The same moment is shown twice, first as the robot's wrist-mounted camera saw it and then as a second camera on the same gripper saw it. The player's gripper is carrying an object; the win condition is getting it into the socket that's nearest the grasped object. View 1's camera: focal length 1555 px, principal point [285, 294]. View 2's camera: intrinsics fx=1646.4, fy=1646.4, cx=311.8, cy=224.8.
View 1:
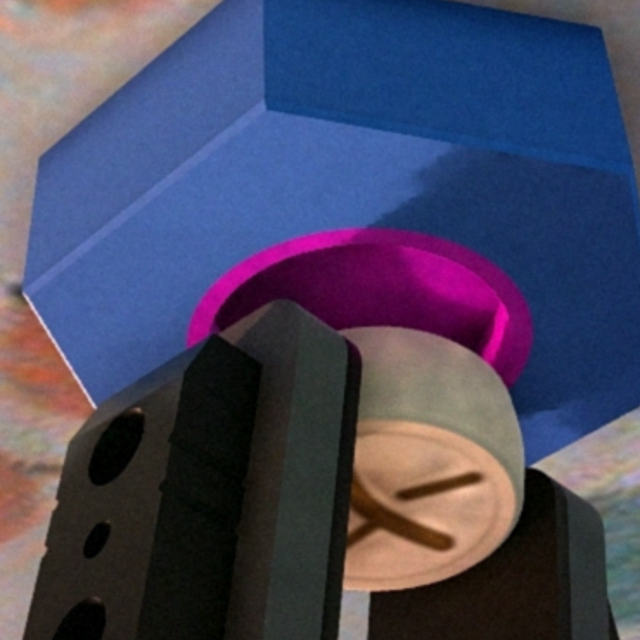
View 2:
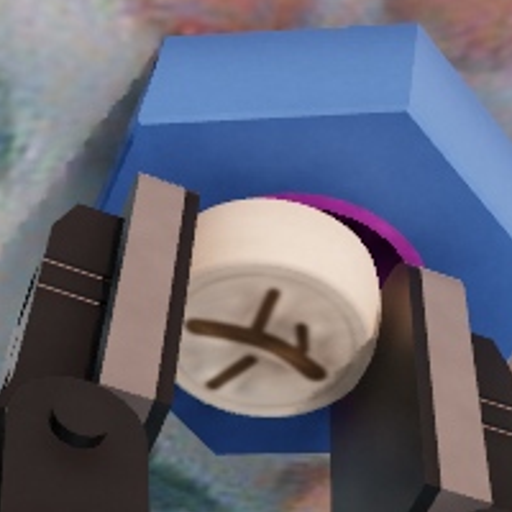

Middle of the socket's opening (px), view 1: [359, 347]
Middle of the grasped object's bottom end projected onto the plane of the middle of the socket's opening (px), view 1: [371, 390]
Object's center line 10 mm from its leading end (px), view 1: [378, 509]

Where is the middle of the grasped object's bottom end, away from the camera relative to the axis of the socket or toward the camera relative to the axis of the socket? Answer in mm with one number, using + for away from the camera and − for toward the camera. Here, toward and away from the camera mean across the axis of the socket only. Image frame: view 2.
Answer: -4.6
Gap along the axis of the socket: 3.2 mm
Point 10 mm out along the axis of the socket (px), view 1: [365, 441]
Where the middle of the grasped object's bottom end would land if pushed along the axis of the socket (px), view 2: [272, 261]

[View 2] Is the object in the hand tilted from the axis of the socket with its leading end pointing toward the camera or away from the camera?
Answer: Toward
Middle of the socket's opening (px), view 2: [302, 298]

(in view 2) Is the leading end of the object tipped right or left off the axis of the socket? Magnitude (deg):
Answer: Left, 3°
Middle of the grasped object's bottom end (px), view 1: [373, 418]
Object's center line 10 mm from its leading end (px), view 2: [261, 342]
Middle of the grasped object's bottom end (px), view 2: [268, 279]

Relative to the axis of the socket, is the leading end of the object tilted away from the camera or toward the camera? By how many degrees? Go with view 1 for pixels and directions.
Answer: Away, 4°

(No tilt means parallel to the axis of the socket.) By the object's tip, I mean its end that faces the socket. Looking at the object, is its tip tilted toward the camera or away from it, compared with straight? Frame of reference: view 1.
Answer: away

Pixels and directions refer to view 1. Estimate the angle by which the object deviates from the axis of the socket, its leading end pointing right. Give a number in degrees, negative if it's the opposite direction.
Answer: 1

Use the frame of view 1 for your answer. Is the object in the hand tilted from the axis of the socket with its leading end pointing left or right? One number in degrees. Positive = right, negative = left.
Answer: 1
